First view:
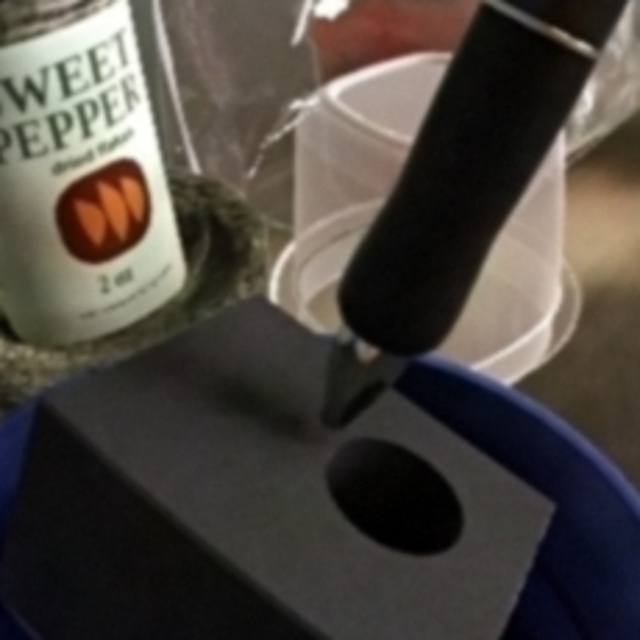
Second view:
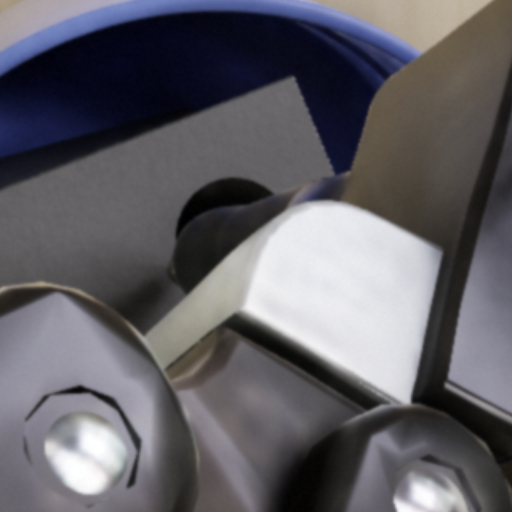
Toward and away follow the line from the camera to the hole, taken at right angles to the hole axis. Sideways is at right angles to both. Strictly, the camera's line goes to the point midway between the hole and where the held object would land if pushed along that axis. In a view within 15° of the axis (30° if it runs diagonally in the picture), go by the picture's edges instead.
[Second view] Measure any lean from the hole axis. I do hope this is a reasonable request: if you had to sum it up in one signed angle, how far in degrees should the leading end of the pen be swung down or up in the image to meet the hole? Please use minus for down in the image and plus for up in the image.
-2°

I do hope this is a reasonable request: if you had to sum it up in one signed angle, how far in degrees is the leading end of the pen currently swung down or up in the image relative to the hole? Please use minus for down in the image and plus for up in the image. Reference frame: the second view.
+2°

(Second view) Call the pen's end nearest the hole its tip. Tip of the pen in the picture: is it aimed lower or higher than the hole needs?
higher

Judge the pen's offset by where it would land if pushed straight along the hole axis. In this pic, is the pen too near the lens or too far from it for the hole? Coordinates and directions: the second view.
Too near

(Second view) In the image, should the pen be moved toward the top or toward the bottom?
Top

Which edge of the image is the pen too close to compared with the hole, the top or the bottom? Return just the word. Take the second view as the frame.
bottom
